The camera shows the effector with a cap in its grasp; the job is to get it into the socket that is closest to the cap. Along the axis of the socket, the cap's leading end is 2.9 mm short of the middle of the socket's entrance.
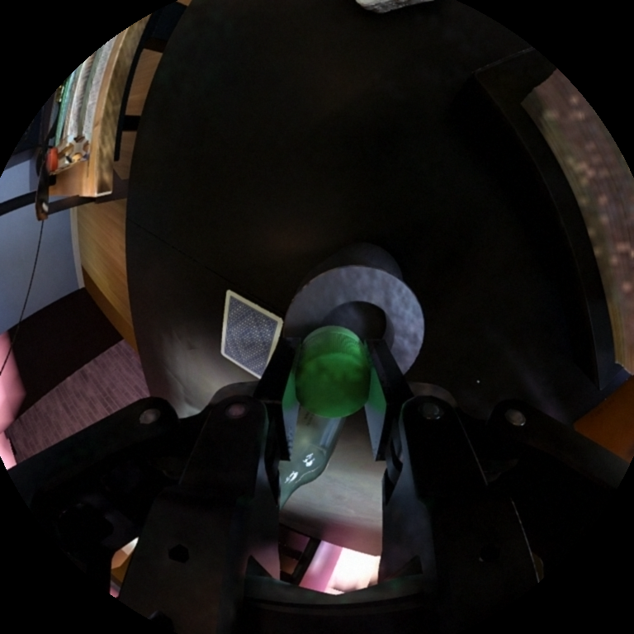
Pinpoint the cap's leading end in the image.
[332, 355]

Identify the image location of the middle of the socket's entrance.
[356, 339]

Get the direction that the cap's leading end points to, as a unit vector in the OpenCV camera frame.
[0.04, -0.31, 0.95]

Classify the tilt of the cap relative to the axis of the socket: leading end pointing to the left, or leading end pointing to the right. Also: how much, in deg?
0°

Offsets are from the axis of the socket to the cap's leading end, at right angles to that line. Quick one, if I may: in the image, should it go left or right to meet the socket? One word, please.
right

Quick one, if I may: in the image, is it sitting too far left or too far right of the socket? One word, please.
left

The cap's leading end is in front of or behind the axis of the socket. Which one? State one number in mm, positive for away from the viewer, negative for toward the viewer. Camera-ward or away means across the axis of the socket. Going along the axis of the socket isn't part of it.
4.0

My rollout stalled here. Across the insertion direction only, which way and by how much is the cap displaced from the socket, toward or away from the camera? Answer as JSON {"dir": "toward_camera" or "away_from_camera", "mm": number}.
{"dir": "away_from_camera", "mm": 4.0}

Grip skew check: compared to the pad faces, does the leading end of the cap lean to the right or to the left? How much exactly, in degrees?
0°

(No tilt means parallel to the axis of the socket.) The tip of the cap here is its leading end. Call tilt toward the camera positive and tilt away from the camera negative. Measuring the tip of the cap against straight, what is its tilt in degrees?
-2°

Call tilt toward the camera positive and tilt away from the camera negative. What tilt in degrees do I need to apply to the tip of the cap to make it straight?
+2°

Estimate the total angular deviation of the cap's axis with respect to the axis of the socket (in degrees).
2°
